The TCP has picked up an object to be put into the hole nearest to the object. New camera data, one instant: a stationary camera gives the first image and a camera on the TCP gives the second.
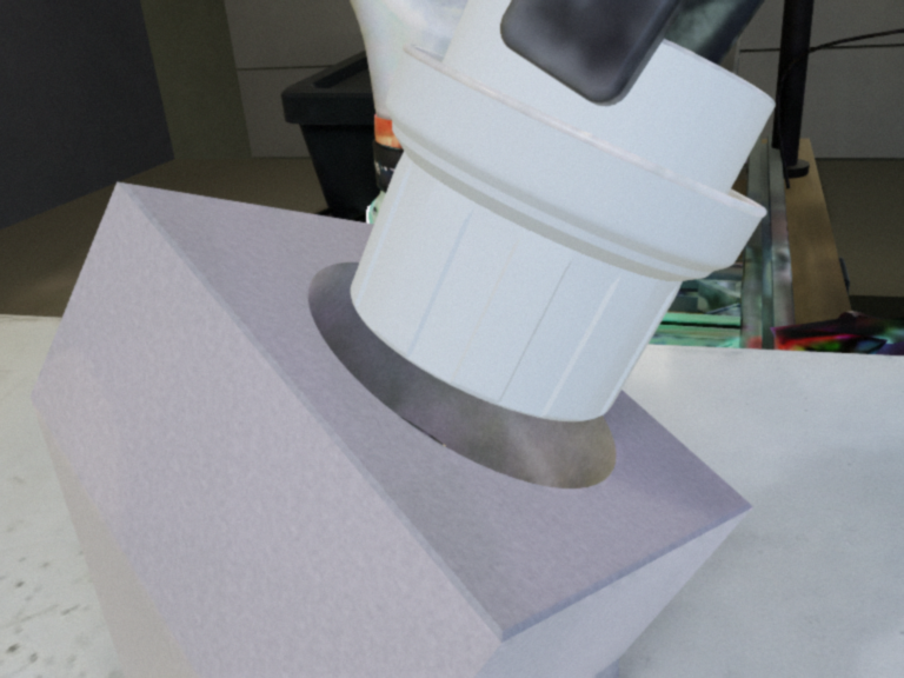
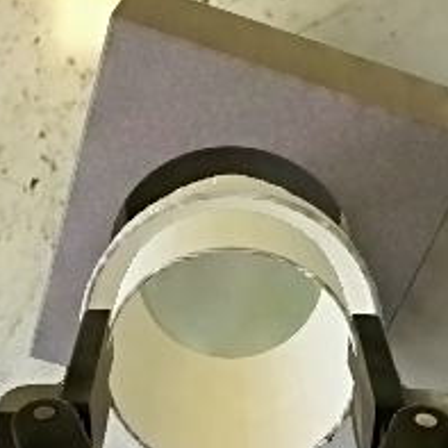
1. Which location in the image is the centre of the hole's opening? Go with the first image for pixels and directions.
(468, 363)
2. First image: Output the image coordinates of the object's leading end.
(480, 345)
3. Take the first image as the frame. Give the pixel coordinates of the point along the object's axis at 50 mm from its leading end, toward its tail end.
(589, 115)
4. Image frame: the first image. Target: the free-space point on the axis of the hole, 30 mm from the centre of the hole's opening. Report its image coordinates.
(546, 243)
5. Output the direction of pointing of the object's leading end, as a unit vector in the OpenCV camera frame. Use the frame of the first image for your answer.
[-0.40, 0.86, 0.32]
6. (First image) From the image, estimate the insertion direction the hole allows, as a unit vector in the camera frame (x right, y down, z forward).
[-0.50, 0.79, 0.37]
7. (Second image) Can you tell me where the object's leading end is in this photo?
(230, 271)
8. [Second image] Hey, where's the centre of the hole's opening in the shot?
(229, 264)
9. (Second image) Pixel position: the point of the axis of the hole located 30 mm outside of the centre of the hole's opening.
(226, 314)
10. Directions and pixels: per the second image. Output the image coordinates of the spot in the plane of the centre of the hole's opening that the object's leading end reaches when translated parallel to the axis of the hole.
(230, 263)
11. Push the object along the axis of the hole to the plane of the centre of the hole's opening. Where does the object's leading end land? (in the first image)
(468, 362)
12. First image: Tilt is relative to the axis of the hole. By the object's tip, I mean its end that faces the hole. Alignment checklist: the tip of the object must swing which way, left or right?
left
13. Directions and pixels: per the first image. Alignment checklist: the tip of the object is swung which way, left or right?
right
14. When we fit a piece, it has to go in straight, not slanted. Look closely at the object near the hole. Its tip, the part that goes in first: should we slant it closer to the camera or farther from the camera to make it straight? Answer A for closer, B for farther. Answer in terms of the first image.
B
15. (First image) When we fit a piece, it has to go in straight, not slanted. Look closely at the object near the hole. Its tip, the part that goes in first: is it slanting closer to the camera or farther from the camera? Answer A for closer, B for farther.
A
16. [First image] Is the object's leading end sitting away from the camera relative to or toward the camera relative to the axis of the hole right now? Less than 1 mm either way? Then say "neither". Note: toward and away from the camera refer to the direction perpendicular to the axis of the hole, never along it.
neither
